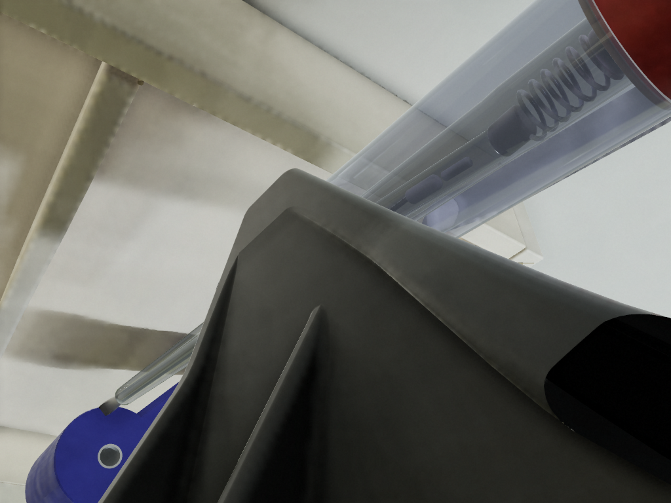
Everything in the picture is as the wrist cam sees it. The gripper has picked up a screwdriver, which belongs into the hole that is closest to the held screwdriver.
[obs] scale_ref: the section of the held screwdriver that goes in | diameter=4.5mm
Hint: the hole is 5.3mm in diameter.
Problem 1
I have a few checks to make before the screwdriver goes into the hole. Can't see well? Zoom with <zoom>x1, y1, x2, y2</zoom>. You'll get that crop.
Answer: <zoom>0, 320, 170, 490</zoom>
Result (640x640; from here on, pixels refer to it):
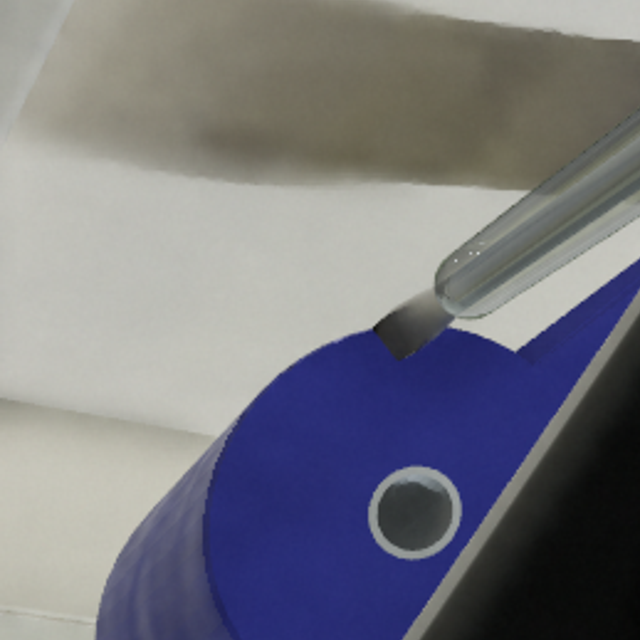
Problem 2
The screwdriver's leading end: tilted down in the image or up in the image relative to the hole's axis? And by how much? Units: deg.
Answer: Up, 4°
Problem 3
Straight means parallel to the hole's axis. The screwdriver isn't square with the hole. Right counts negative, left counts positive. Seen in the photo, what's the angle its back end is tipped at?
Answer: -2°
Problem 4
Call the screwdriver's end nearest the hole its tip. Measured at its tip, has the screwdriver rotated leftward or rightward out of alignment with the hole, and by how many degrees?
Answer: Leftward, 2°
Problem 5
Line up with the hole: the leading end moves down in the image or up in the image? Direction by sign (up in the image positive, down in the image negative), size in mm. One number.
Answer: -4
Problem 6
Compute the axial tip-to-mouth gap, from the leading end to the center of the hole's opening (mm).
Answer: 20 mm
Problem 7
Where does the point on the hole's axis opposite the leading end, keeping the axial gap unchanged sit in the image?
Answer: (512, 433)
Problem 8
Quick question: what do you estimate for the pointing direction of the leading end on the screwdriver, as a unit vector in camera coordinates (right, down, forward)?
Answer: [-0.61, 0.43, 0.67]
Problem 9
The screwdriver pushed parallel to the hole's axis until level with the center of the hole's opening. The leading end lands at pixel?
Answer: (300, 429)
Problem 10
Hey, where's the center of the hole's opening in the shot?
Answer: (415, 512)
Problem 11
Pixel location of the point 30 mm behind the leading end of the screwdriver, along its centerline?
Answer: (568, 213)
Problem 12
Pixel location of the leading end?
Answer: (387, 342)
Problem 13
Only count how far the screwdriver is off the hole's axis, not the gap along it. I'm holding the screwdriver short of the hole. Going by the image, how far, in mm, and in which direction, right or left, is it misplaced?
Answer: 9 mm, left
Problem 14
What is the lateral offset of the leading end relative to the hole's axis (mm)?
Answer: 10 mm
